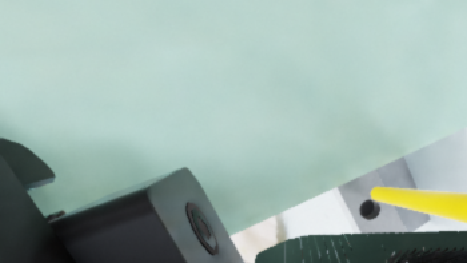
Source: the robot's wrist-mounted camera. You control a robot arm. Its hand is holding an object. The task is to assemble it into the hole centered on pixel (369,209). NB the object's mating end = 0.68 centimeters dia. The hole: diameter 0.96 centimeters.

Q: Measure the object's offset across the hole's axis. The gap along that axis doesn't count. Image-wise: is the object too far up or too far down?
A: Too far up

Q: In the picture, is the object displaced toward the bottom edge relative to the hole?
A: No

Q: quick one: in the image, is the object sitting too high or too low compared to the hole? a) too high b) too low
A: a

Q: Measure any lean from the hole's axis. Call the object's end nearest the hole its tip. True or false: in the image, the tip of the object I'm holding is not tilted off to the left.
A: False

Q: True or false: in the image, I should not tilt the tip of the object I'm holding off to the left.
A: True

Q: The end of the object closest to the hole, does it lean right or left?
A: It leans left.
